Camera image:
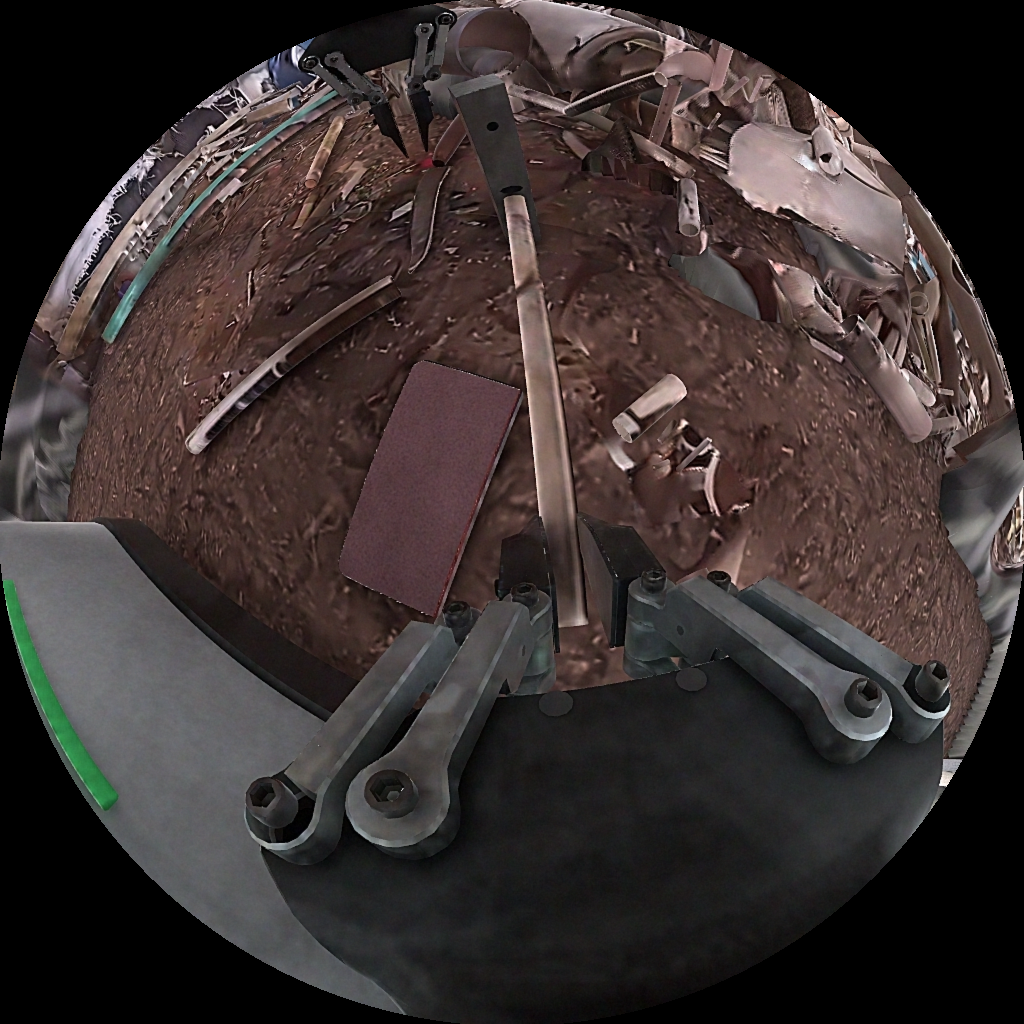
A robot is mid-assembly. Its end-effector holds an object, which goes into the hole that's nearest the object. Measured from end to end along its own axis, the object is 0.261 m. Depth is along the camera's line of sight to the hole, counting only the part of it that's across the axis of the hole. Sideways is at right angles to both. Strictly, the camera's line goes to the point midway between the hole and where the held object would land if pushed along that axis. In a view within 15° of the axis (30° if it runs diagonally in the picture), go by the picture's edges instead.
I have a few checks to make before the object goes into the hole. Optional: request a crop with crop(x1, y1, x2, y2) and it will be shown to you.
crop(470, 140, 570, 240)
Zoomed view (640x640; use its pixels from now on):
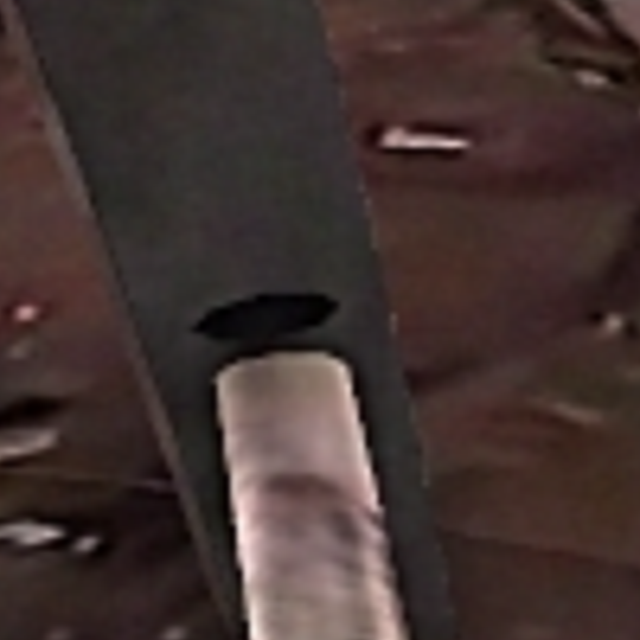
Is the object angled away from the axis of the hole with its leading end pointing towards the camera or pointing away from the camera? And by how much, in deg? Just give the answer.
away, 15°
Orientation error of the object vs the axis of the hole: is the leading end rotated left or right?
right
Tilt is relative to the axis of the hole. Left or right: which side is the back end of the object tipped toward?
Left
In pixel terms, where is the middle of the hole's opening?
(266, 316)
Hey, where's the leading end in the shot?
(280, 370)
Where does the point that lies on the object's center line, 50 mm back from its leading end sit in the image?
(320, 584)
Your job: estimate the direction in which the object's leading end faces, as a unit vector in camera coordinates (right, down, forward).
[-0.07, -0.97, 0.22]
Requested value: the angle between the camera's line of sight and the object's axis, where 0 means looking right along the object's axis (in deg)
27°
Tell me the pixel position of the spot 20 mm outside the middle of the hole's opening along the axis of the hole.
(321, 410)
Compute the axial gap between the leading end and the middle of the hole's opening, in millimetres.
11 mm
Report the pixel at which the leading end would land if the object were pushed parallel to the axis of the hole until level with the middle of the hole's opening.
(251, 318)
